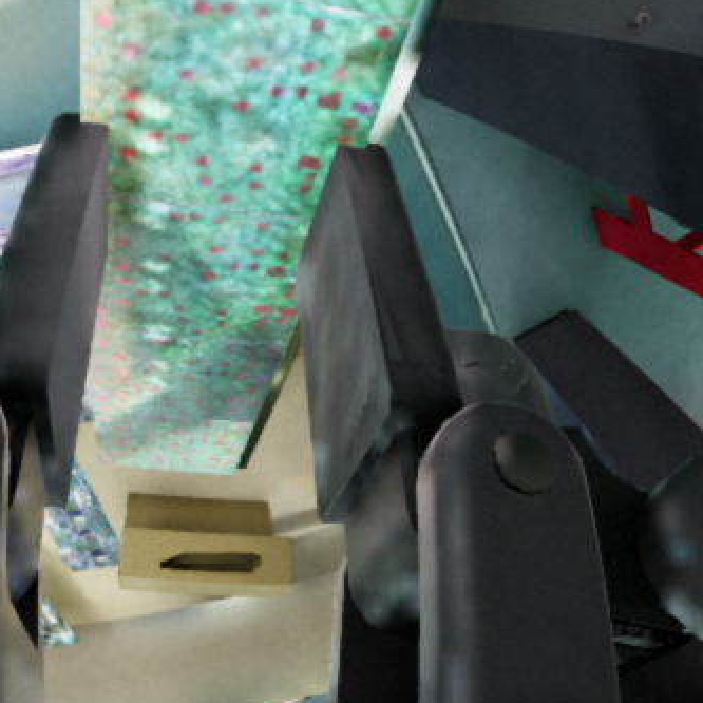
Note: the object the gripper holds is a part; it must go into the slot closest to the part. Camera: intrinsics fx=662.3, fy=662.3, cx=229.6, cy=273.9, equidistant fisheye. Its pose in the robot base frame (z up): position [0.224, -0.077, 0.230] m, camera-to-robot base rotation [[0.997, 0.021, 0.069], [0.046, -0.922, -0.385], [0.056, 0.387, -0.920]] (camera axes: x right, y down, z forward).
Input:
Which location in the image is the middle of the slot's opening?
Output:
[210, 561]
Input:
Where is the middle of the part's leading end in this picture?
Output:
[172, 462]
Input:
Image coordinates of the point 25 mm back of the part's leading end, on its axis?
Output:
[181, 416]
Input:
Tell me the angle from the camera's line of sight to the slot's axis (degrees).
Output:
14
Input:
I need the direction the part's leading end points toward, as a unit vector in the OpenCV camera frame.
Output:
[-0.14, 0.61, 0.78]
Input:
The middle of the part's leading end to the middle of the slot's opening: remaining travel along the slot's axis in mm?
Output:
Unclear when looking along the axis: roughly 91 to 117 mm. A side view would settle it.
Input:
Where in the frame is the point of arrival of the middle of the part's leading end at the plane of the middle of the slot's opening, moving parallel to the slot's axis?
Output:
[156, 555]
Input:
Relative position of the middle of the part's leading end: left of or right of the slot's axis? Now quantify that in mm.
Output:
20.0 mm left
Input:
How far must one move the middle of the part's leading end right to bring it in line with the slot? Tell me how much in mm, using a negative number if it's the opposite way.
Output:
20.0
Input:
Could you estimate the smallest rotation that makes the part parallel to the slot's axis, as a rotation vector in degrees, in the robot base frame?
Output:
[1, 0, 0]
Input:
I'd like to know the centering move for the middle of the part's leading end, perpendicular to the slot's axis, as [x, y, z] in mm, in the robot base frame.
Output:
[19.9, -2.0, 0.6]
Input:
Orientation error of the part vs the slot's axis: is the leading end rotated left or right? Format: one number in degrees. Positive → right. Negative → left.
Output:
0
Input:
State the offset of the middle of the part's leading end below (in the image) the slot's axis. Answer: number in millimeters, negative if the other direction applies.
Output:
-1.0
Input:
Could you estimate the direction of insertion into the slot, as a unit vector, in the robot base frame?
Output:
[-0.07, -0.86, -0.51]
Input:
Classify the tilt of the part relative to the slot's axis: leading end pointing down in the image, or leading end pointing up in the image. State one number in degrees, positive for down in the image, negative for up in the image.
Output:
1
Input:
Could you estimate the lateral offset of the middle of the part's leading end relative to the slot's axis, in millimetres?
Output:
20.1
